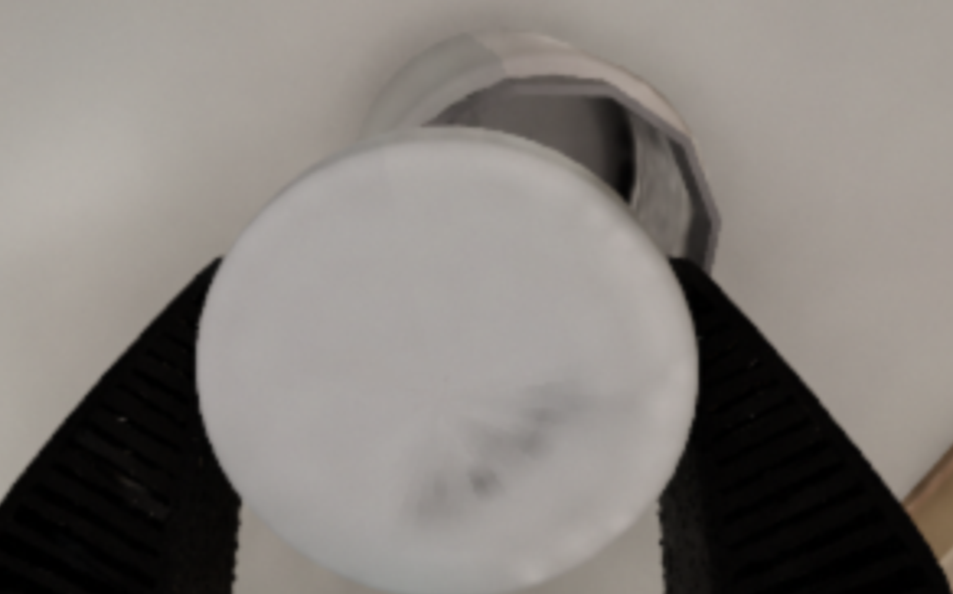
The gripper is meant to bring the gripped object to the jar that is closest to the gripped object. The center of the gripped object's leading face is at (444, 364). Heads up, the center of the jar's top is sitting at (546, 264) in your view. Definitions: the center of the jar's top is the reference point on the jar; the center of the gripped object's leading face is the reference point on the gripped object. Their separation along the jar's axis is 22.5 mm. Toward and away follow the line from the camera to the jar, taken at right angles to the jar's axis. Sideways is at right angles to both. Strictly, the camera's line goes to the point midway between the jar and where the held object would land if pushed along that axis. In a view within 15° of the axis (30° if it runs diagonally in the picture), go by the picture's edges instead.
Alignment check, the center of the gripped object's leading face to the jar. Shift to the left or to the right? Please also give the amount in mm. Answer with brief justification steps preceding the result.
Leading end at (444, 364), jar at (546, 264)
Gap along the axis ≈ 22.5 mm
Pushed straight on, it lands at (429, 300)
Its miss has a component of 121.6 px to the left
Scale that way ≈ 6.67 px/mm
Offset = 121.6 / 6.67 = 18.2 mm
Answer: right, 18.2 mm
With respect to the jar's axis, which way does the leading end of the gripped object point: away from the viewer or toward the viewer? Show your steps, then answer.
Leading end at (444, 364)
10 mm back along its center line: (440, 398)
If it were straight, that would be at (452, 401)
The difference has a component of 7.8 px toward the viewer
At about 7.48 px/mm, that's 7.8 / 7.48 = 1.0 mm
Its rear end leans asin(1.0 / 10) = 6° that way, so its leading end points away from the viewer
Answer: away
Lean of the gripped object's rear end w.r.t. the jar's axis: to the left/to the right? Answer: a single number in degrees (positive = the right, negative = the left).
-7
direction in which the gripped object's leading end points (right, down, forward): [0.09, -0.41, 0.91]
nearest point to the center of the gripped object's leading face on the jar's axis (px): (583, 323)
